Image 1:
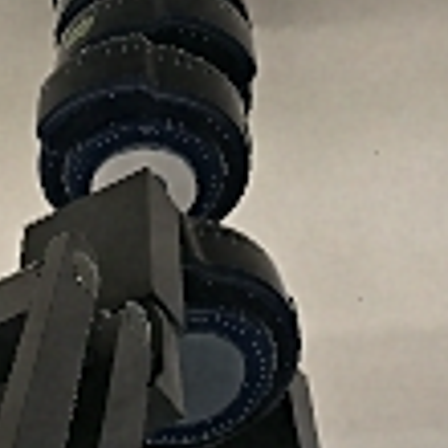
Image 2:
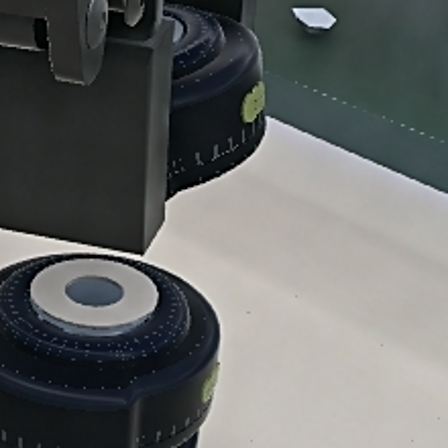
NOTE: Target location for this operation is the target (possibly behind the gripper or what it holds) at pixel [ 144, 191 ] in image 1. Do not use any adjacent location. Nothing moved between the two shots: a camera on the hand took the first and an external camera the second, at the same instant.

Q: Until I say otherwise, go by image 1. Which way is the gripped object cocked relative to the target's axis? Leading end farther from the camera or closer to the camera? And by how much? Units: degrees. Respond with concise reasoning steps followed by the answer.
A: If it were straight, the gripped object would be seen about 48° from end-on
It's seen about 41° from end-on
Its tail end leans 48 - 41 = 7° closer to the camera, so its leading end points farther from the camera
=> farther, 7°

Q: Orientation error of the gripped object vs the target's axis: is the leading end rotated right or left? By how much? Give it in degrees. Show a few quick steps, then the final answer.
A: Leading end at (167, 307)
10 mm back along its center line: (181, 362)
If it were straight, that would be at (170, 371)
The difference has a component of 11.4 px right
At about 8.28 px/mm, that's 11.4 / 8.28 = 1.4 mm
Its tail end leans asin(1.4 / 10) = 8° that way, so its leading end points left
=> left, 8°

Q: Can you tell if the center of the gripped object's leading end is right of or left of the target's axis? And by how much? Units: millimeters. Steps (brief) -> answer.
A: Leading end at (167, 307), target at (144, 191)
Gap along the axis ≈ 14.8 mm
Pushed straight on, it lands at (164, 224)
Its miss has a component of 19.4 px right
Scale that way ≈ 7.36 px/mm
Offset = 19.4 / 7.36 = 2.6 mm
=> right, 2.6 mm

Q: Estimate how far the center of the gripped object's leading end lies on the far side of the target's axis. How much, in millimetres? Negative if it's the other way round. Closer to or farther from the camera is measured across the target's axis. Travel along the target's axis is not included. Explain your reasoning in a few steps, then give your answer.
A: Image 1: leading end at (167, 307), target at (144, 191)
Image 2: leading end at (128, 145), target at (94, 289)
Let g be the gap along the axis, d the offset away from image 1's camera, and s the offset to the right in image 1
s ≈ 2.6 mm
In image 1 it looks 14.7 mm out along the axis: 0.68 g + 0.73 d - 0.01 s = 14.7
In image 2 it looks 2.7 mm across the axis (right is positive): 0.72 d - 0.69 s = 2.7
Solving: g = 15.0 mm, d = 6.2 mm
=> 6.2

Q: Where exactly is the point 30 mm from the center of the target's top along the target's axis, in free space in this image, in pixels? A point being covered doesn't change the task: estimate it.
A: (148, 372)

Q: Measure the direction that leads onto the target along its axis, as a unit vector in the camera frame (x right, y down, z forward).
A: [-0.04, -0.54, 0.84]

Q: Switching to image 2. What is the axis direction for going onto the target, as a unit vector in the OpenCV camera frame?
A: [-0.06, 0.85, 0.52]

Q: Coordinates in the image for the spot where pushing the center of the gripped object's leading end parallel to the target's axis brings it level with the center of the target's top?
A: (119, 262)
